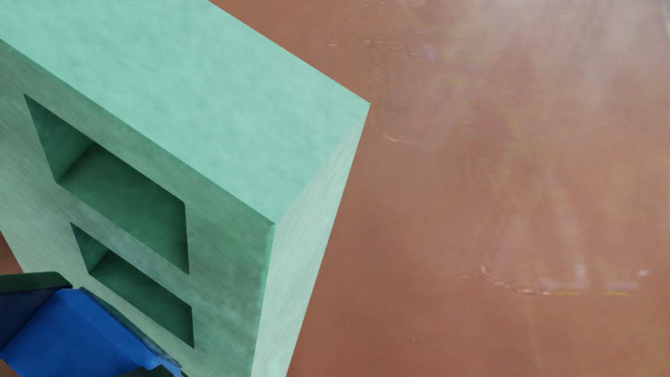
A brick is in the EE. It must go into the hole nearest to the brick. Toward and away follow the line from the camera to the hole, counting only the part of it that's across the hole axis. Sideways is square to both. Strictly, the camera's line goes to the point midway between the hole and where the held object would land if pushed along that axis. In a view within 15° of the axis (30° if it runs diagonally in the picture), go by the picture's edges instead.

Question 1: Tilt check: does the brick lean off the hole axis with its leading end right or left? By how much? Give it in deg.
right, 1°
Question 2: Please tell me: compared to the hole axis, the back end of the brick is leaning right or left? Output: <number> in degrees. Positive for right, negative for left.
-1
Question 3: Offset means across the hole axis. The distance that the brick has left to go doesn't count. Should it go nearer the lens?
No
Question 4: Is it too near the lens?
Yes
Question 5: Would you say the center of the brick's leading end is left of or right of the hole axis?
right
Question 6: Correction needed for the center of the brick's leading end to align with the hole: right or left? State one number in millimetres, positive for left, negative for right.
5.8
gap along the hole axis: 8.5 mm
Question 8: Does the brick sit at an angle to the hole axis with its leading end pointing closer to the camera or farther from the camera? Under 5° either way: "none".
closer
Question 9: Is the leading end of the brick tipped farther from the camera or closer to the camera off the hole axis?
closer
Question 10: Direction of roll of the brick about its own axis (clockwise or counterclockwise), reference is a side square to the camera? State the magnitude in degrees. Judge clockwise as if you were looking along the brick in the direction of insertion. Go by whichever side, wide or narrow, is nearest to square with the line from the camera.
counterclockwise, 21°
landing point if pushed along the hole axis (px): (155, 301)
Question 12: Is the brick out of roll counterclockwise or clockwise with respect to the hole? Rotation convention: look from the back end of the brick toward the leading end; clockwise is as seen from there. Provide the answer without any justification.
counterclockwise
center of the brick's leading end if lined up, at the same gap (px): (113, 314)
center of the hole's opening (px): (135, 289)
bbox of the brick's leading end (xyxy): [75, 281, 187, 369]
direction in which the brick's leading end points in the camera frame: [0.63, -0.75, 0.21]
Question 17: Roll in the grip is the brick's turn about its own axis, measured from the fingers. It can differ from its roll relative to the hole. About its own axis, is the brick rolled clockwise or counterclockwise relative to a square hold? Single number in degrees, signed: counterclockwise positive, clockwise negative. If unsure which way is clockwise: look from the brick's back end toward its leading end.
6
